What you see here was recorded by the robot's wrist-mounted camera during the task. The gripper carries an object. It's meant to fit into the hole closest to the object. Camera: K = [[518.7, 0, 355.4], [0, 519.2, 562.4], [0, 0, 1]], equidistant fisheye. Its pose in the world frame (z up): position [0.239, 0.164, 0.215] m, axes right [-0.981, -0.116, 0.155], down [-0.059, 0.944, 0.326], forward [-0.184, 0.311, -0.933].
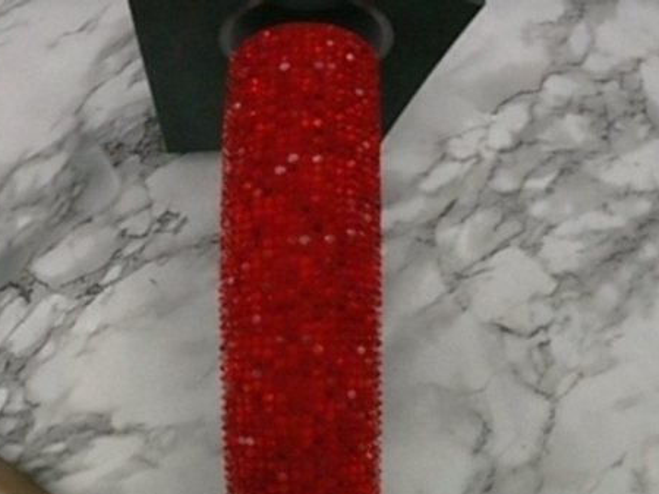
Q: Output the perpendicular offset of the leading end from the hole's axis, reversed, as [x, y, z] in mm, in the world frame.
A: [-0.4, 0.0, -2.0]

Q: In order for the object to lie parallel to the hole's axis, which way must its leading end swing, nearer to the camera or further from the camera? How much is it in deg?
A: further, 1°

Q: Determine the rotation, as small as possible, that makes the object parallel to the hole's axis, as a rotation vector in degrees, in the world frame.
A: [1, 0, 0]

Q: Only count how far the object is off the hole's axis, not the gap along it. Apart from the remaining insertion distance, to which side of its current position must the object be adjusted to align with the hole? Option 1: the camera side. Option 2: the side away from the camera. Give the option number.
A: 2

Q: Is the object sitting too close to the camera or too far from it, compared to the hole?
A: Too close

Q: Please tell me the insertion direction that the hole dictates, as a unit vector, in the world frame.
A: [0.11, -0.99, 0.00]

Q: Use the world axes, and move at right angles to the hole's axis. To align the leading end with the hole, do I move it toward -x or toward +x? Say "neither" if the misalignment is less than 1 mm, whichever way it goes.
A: neither

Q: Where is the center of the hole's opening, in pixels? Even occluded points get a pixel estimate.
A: (305, 39)

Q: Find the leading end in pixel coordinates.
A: (304, 58)

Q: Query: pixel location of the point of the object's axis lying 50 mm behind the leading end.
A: (300, 214)

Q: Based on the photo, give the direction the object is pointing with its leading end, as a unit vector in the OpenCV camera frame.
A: [0.00, -0.94, -0.34]

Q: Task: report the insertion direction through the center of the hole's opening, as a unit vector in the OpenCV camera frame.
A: [0.00, -0.94, -0.33]

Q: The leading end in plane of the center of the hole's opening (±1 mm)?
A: no

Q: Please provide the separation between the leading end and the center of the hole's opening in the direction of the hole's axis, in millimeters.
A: 9.0 mm

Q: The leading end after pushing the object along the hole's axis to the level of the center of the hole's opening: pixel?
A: (305, 36)

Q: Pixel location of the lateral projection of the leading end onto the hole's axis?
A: (304, 62)

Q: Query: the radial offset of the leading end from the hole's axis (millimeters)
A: 2.1 mm
